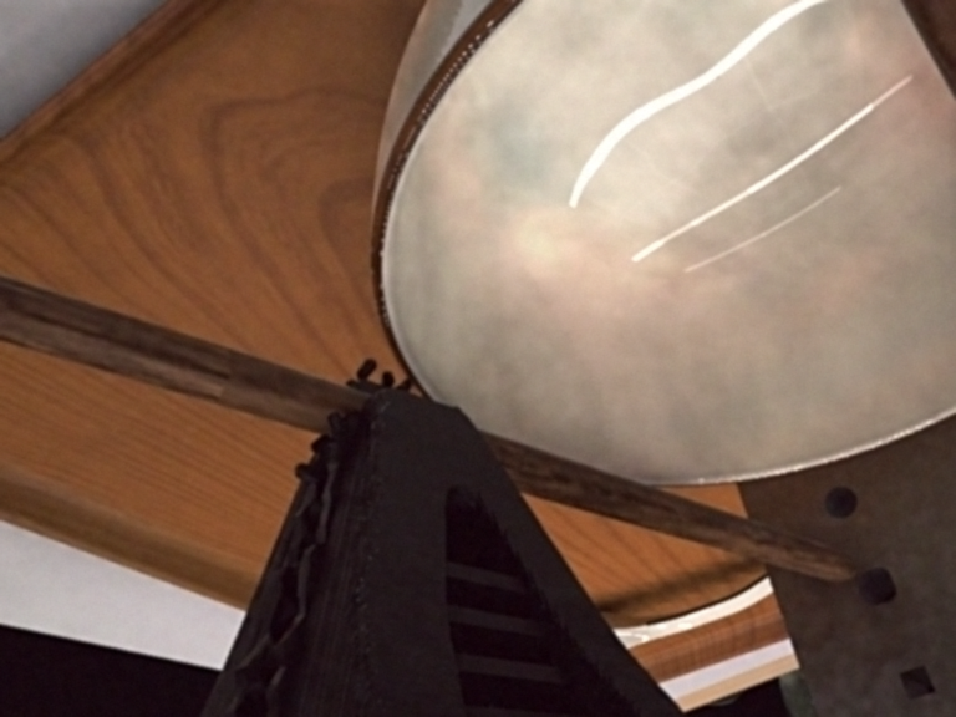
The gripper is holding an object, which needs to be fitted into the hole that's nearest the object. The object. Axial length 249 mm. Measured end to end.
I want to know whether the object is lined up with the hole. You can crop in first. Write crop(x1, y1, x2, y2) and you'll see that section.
crop(790, 480, 950, 640)
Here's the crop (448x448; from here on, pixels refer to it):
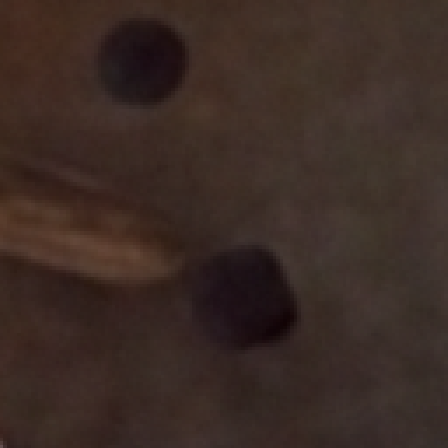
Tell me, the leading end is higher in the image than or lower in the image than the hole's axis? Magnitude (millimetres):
3.2 mm higher
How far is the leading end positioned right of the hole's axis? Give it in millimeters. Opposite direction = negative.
-3.7
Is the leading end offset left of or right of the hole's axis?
Left
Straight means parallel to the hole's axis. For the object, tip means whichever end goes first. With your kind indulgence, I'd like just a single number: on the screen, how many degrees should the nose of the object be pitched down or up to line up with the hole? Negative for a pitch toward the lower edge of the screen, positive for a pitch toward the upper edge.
-7°
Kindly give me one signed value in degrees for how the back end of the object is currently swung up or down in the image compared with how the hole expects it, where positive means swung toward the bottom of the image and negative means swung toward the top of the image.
+7°
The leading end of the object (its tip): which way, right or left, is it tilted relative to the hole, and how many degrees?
Right, 2°
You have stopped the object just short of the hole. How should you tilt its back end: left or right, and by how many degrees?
Right, 2°
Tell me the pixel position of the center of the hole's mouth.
(241, 298)
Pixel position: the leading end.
(146, 244)
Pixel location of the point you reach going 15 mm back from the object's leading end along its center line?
(63, 218)
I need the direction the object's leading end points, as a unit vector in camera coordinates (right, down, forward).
[0.68, 0.28, 0.67]
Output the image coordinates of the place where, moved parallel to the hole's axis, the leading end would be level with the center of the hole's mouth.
(185, 268)
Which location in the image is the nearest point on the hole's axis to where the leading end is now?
(203, 273)
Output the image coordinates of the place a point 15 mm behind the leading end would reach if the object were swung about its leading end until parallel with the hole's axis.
(66, 191)
